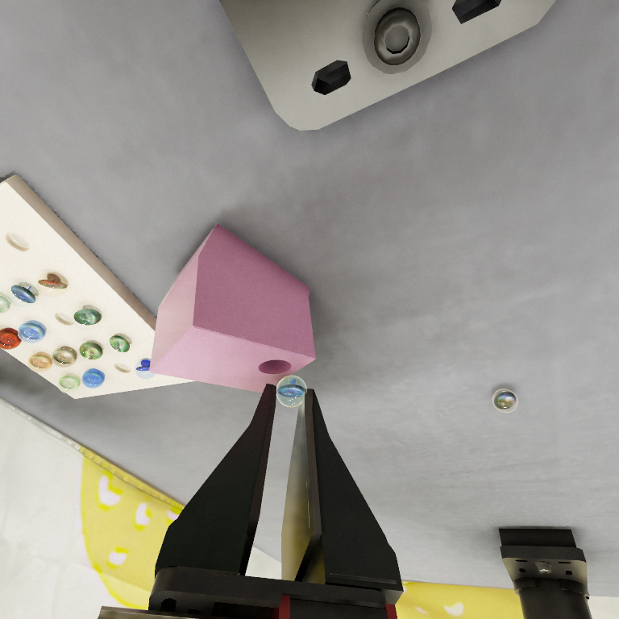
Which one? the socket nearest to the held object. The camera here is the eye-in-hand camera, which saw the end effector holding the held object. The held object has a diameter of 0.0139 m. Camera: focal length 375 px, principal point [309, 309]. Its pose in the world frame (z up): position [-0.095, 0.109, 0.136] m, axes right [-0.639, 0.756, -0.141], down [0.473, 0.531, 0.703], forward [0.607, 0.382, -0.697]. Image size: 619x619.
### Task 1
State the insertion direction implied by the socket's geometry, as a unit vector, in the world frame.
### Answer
[0.00, -0.31, -0.95]
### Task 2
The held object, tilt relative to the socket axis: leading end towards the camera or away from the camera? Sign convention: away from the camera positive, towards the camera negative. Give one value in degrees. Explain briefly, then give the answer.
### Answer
If it were straight, the held object would be seen about 67° from end-on
It's seen about 61° from end-on
Its tail end leans 67 - 61 = 6° towards the camera, so its leading end points away from the camera
Final answer: 6
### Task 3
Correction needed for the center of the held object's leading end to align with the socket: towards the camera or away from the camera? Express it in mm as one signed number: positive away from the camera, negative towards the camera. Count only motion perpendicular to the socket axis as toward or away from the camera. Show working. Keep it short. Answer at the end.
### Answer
Leading end at [291, 377], socket at [274, 367]
Gap along the axis ≈ 1.5 mm
Pushed straight in, it lands at [291, 374]
Its miss has a component of 8.3 px away from the camera
Scale that way ≈ 0.93 px/mm
Offset = 8.3 / 0.93 = 8.9 mm
Final answer: -8.9
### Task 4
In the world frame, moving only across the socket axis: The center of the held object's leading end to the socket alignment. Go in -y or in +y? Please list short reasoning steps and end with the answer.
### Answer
Move right ≈ -7.3 mm, along [-0.62, 0.75, -0.24]
Move away from the camera ≈ -9.0 mm, along [0.79, 0.59, -0.19]
y: -7.3 × 0.75 + -9.0 × 0.59 = -10.8 mm
Final answer: -y
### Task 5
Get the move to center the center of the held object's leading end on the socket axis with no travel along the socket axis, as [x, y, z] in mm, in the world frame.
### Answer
[-2.6, -10.8, 3.5]
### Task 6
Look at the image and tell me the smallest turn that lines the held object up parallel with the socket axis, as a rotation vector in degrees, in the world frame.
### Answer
[-8, 1, 0]
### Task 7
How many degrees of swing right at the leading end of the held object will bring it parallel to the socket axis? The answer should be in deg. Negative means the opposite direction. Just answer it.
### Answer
-5
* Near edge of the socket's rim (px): [274, 359]
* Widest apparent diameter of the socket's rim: 33 px
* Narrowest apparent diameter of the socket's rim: 14 px
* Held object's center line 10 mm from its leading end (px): [291, 397]
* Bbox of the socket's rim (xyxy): [258, 359, 291, 374]
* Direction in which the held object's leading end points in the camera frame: [-0.01, -0.77, 0.63]
